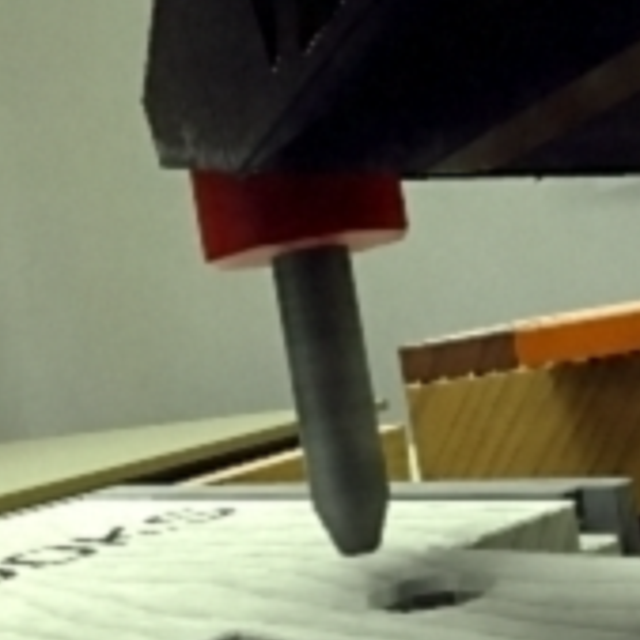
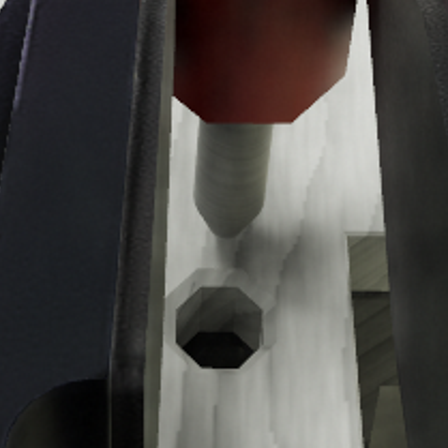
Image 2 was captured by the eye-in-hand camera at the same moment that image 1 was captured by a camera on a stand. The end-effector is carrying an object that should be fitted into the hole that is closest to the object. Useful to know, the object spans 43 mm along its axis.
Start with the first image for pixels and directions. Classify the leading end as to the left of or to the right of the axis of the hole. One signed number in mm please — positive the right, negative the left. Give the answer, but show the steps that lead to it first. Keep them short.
Leading end at [360, 553], hole at [431, 591]
Gap along the axis ≈ 2.3 mm
Pushed straight in, it lands at [365, 583]
Its miss has a component of 63.6 px to the left
Scale that way ≈ 13.91 px/mm
Offset = 63.6 / 13.91 = 4.6 mm
Final answer: -4.6
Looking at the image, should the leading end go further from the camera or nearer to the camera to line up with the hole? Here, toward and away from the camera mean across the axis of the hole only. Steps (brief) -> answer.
The first image: leading end at [360, 553], hole at [431, 591]
The second image: leading end at [226, 224], hole at [220, 319]
Let g be the gap along the axis, d the offset away from the first image's camera, and s the offset to the right in the first image
s ≈ -4.6 mm
In the first image it looks 3.6 mm out along the axis: 0.97 g + 0.24 d + 0.01 s = 3.6
In the second image it looks 0.0 mm across the axis (right is positive): 0.62 d + 0.79 s = 0.0
Solving: g = 2.3 mm, d = 5.9 mm
Final answer: Nearer
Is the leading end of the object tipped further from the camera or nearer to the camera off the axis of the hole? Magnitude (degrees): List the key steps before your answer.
If it were straight, the object would be seen about 78° from end-on
It's seen about 80° from end-on
Its rear end leans 80 - 78 = 2° further from the camera, so its leading end points nearer to the camera
Final answer: Nearer, 2 deg
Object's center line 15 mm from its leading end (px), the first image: [327, 356]
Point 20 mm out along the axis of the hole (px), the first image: [383, 308]
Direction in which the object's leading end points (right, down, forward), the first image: [0.17, 0.99, -0.02]
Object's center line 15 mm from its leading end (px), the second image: [237, 111]
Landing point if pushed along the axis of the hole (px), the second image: [225, 239]
